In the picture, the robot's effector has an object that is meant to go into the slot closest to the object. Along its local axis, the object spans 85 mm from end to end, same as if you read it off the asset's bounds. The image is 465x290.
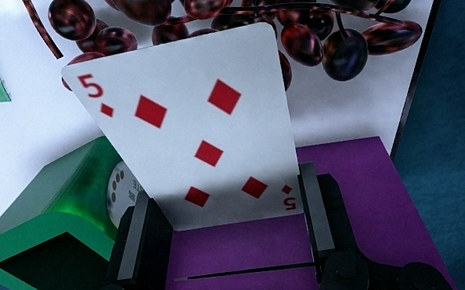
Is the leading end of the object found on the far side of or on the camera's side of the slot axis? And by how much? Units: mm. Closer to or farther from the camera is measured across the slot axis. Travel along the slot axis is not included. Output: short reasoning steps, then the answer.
Leading end at (238, 222), slot at (255, 270)
Gap along the axis ≈ 15.0 mm
Pushed straight in, it lands at (245, 244)
Its miss has a component of 28.0 px away from the camera
Scale that way ≈ 2.06 px/mm
Offset = 28.0 / 2.06 = 13.6 mm
=> 13.6 mm to the far side

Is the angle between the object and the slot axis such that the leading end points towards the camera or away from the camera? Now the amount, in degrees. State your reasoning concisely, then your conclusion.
Leading end at (238, 222)
50 mm back along its center line: (202, 140)
If it were straight, that would be at (209, 125)
The difference has a component of 11.0 px towards the camera
At about 1.74 px/mm, that's 11.0 / 1.74 = 6.3 mm
Its tail end leans asin(6.3 / 50) = 7° that way, so its leading end points away from the camera
=> 7° away

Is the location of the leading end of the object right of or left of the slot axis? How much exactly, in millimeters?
1.1 mm left

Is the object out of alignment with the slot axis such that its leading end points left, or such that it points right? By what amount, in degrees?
4° right

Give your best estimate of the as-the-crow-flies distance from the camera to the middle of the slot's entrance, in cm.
15.4 cm

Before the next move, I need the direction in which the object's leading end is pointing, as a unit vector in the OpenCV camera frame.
[0.20, 0.71, 0.68]

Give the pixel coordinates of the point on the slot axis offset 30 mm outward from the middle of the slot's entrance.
(241, 222)

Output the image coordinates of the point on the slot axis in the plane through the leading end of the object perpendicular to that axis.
(249, 248)
